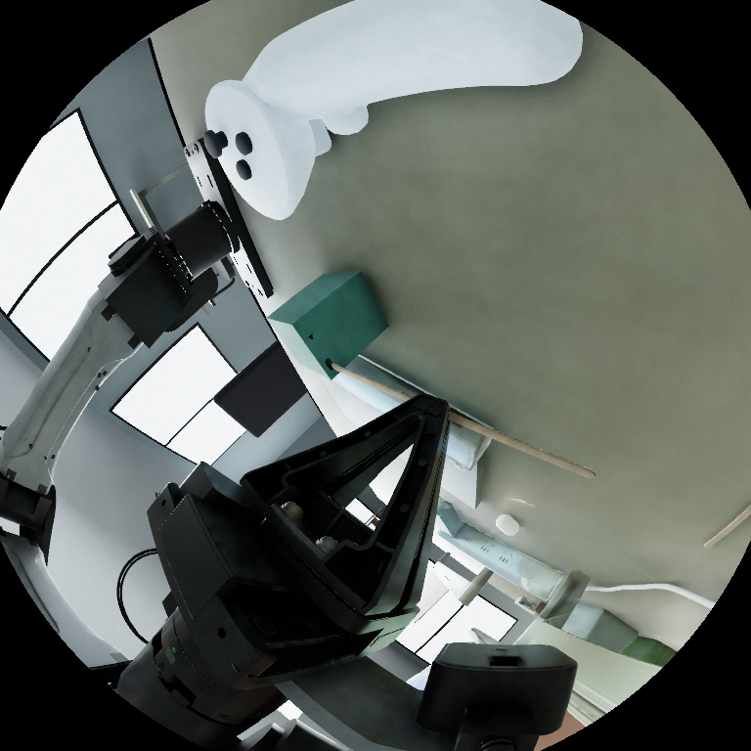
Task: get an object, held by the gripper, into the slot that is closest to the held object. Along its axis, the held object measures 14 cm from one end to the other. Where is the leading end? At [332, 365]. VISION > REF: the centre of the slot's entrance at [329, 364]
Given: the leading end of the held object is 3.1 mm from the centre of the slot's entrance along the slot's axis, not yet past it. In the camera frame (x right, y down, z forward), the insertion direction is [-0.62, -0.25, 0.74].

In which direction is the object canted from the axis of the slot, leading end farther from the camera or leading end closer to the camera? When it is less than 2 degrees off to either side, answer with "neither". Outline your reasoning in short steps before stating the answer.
Leading end at [332, 365]
50 mm back along its center line: [398, 394]
If it were straight, that would be at [390, 391]
The difference has a component of 9.5 px farther from the camera
At about 1.51 px/mm, that's 9.5 / 1.51 = 6.3 mm
Its back end leans asin(6.3 / 50) = 7° that way, so its leading end points closer to the camera
So: closer
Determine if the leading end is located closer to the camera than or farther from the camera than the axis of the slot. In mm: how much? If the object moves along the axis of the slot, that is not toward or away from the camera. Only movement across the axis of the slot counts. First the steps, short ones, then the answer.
Leading end at [332, 365], slot at [329, 364]
Gap along the axis ≈ 3.1 mm
Pushed straight in, it lands at [329, 364]
Its miss has a component of 0.2 px farther from the camera
Scale that way ≈ 1.43 px/mm
Offset = 0.2 / 1.43 = 0.1 mm
So: 0.1 mm farther
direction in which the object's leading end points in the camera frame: [-0.71, -0.28, 0.65]
